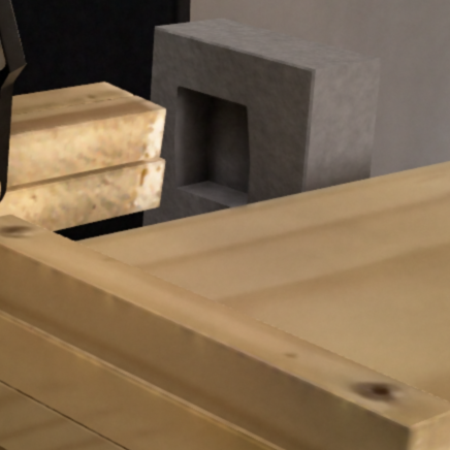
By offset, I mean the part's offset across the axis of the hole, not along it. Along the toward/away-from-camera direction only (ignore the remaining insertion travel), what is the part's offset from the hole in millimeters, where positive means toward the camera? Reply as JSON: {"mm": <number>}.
{"mm": 5.1}

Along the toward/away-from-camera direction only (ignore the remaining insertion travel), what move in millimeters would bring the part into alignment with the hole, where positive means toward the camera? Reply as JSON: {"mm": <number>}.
{"mm": -5.1}

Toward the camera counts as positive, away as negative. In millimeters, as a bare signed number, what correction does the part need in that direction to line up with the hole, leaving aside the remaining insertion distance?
-5.1

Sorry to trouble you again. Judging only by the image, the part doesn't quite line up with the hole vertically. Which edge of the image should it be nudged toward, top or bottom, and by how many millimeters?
Bottom, 5.4 mm

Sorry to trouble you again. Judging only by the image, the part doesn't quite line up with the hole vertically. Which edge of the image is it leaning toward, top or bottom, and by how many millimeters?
Top, 5.4 mm

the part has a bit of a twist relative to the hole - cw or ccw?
cw

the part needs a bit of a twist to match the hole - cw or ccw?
ccw

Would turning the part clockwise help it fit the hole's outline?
No.
